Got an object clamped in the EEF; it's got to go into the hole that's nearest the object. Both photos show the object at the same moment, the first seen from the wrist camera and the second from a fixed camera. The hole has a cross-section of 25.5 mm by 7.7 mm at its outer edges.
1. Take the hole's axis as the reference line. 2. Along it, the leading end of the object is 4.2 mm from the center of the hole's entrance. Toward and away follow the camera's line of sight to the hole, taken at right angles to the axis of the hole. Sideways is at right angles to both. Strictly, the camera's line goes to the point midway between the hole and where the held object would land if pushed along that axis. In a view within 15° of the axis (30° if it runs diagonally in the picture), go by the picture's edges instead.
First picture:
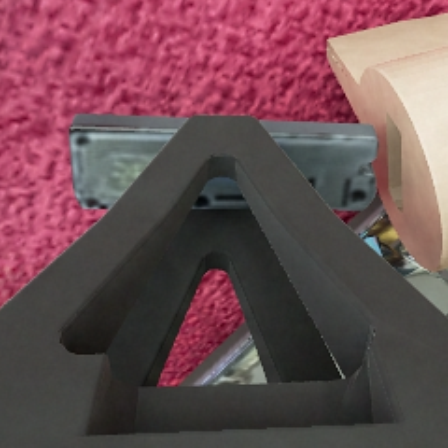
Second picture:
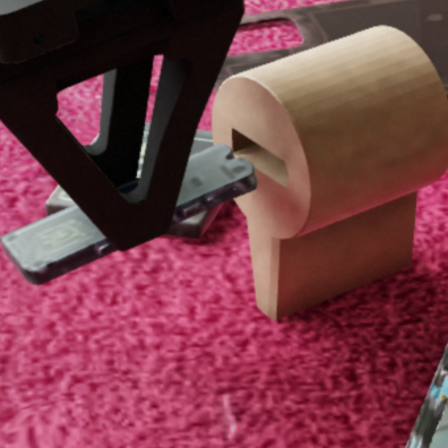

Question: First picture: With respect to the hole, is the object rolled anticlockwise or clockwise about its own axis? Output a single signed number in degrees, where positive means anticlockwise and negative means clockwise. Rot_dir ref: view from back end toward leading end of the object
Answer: 3
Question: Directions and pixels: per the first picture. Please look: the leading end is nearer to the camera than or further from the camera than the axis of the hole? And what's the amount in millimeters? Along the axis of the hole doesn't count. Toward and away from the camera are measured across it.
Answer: 0.4 mm nearer
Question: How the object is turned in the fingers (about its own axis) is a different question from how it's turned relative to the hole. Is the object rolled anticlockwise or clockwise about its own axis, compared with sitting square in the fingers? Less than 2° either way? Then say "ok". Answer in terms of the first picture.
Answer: anticlockwise
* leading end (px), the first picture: (377, 169)
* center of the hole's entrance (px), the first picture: (394, 165)
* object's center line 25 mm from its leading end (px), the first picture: (266, 167)
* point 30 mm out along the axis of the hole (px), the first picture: (266, 202)
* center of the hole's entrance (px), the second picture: (260, 158)
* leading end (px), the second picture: (246, 161)
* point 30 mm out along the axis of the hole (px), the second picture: (164, 193)
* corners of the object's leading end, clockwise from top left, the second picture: (229, 140), (258, 168), (262, 183), (233, 154)
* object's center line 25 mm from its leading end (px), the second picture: (160, 199)
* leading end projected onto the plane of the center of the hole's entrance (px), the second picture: (259, 157)
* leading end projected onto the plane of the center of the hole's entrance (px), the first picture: (394, 163)
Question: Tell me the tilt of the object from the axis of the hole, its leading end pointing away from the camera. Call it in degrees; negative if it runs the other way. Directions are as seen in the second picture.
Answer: -15
